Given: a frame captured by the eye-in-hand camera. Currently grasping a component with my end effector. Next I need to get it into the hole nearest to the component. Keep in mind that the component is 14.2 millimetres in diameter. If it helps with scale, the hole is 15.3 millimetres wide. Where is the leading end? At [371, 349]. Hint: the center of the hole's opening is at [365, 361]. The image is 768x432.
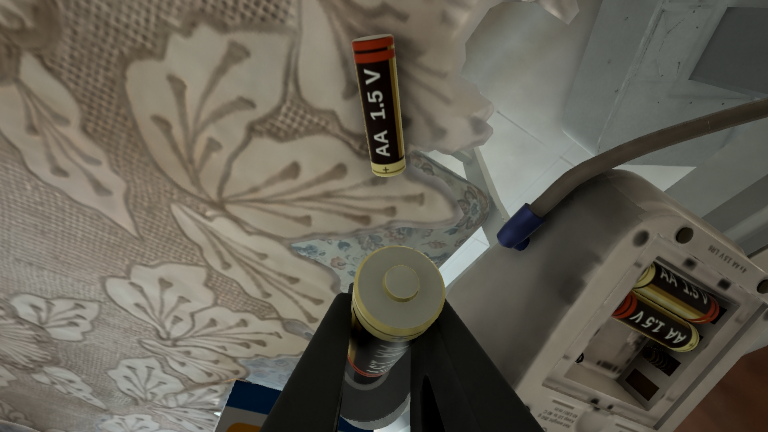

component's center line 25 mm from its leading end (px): [382, 325]
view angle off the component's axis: 12 degrees
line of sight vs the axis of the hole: 14 degrees

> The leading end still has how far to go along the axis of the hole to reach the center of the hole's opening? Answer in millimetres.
Can't tell exactly when looking along the axis: roughly 24 to 37 mm. A look from the side would settle it.
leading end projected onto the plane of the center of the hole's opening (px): [376, 372]

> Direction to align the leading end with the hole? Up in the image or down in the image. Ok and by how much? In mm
4 mm up

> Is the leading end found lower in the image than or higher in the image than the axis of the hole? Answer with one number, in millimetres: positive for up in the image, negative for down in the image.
-4

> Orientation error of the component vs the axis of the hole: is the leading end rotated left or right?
left

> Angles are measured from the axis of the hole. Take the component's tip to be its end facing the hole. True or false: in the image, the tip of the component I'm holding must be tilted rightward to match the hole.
True

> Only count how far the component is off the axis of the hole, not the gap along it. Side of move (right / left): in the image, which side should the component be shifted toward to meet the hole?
Left

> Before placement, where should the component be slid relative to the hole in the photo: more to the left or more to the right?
It should be slid more to the left.

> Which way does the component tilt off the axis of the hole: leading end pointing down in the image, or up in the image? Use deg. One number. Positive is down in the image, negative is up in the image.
-4

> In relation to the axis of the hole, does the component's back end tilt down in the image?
yes
